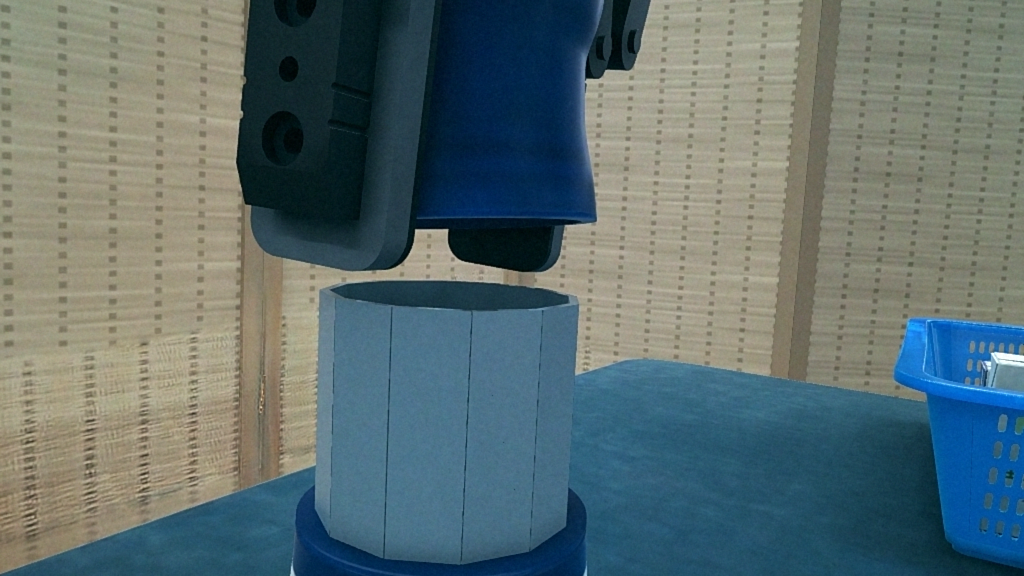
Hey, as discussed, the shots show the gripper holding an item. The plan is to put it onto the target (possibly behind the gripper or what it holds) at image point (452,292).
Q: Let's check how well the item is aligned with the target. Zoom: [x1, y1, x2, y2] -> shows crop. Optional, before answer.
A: [250, 0, 670, 420]
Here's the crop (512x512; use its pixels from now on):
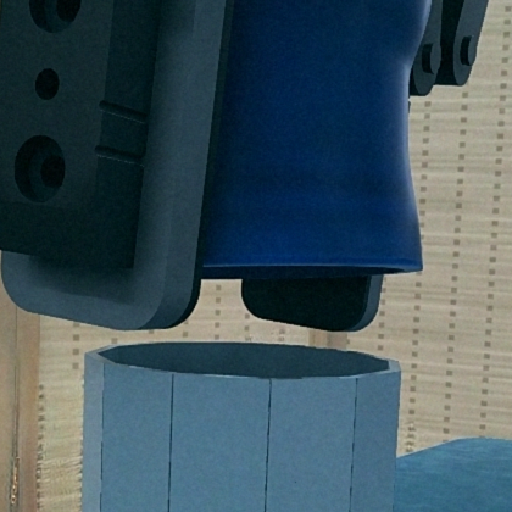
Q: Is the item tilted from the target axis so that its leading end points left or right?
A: right
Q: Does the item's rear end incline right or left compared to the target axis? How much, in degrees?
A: left, 4 deg
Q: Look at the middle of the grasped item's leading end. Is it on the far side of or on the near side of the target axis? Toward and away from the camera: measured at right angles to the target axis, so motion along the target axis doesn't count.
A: far side
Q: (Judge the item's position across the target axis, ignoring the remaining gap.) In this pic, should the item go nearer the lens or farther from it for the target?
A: Nearer
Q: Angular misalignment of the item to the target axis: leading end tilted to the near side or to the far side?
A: near side
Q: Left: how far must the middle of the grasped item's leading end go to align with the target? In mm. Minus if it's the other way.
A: -0.5
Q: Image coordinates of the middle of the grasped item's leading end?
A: [247, 273]
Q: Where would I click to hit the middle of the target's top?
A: [247, 357]
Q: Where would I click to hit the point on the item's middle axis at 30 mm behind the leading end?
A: [242, 46]
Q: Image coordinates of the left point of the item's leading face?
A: [68, 276]
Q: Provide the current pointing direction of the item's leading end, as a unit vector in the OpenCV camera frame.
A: [0.02, 1.00, 0.05]
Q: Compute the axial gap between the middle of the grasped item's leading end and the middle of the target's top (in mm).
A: 10.7 mm
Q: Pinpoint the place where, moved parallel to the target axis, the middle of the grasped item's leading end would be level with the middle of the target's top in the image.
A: [243, 352]
